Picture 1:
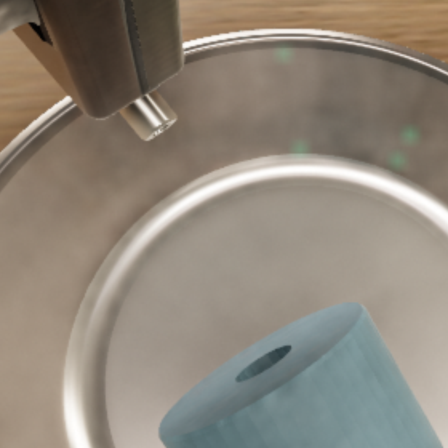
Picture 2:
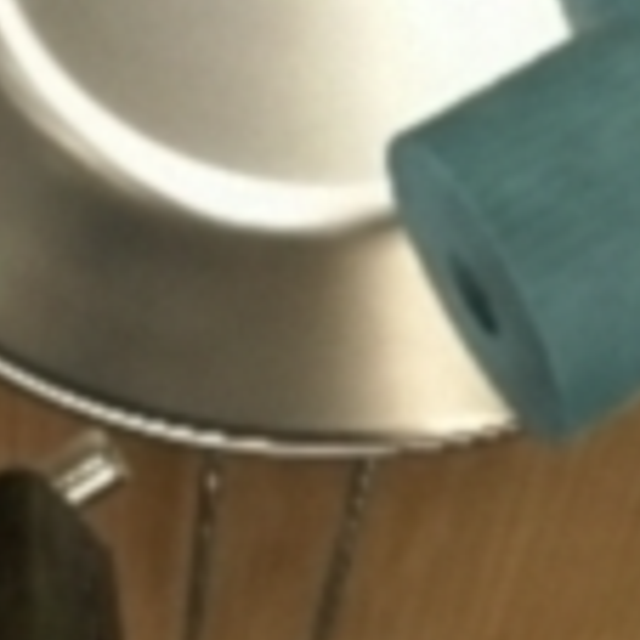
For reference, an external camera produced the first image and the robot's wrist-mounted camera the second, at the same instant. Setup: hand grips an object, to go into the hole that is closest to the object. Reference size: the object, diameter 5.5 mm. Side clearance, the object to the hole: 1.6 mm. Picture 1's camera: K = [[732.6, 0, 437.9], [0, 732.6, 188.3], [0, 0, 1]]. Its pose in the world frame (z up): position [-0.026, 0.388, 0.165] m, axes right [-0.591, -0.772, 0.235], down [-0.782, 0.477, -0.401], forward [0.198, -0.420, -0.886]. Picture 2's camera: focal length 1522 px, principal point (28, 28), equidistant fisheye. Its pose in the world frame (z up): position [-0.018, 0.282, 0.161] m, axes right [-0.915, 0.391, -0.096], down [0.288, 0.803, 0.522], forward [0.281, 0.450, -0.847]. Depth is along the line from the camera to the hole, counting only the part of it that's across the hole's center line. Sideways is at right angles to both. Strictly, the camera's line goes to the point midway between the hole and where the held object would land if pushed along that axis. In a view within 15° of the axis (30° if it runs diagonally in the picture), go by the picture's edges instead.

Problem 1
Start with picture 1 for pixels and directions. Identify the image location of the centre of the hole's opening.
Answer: (263, 363)

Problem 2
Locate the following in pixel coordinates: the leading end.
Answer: (161, 129)

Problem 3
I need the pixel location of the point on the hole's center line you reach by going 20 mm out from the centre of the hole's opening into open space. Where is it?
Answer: (190, 239)

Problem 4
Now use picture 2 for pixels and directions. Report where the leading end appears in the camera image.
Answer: (111, 454)

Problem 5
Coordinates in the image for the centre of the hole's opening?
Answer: (471, 293)

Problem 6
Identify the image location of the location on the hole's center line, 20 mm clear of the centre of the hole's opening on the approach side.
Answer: (277, 402)

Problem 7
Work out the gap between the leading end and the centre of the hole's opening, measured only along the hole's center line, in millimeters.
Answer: 34.9 mm

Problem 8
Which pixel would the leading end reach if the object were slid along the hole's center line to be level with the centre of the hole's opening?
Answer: (463, 263)

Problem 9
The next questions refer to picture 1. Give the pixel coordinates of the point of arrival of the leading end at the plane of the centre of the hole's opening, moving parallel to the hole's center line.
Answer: (288, 347)

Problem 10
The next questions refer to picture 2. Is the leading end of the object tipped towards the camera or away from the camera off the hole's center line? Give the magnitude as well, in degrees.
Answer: towards, 7.6°

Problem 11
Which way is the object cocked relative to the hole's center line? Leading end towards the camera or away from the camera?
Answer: towards

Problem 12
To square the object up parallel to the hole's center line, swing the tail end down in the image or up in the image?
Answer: up

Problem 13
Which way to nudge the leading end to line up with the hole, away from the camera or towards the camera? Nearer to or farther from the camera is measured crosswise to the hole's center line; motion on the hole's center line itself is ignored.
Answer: away
